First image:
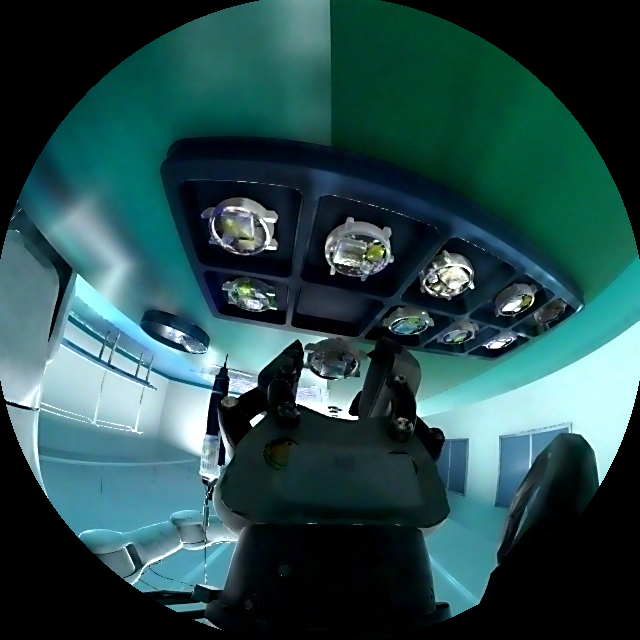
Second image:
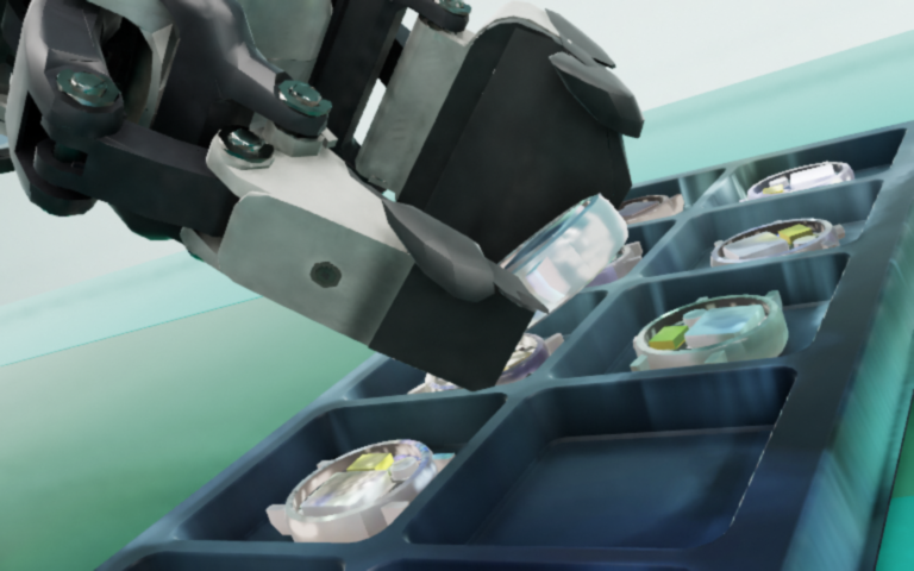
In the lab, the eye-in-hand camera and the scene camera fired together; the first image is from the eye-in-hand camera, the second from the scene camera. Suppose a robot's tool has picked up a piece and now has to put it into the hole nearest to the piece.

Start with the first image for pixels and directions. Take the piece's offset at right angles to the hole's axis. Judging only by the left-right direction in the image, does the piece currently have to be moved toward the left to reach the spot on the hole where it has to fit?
Yes

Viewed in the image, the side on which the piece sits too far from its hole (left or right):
Right

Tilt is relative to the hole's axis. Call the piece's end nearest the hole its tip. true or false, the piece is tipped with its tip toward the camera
false

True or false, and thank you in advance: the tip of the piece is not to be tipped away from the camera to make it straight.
True

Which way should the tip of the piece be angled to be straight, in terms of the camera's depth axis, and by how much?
Toward the camera, 21°
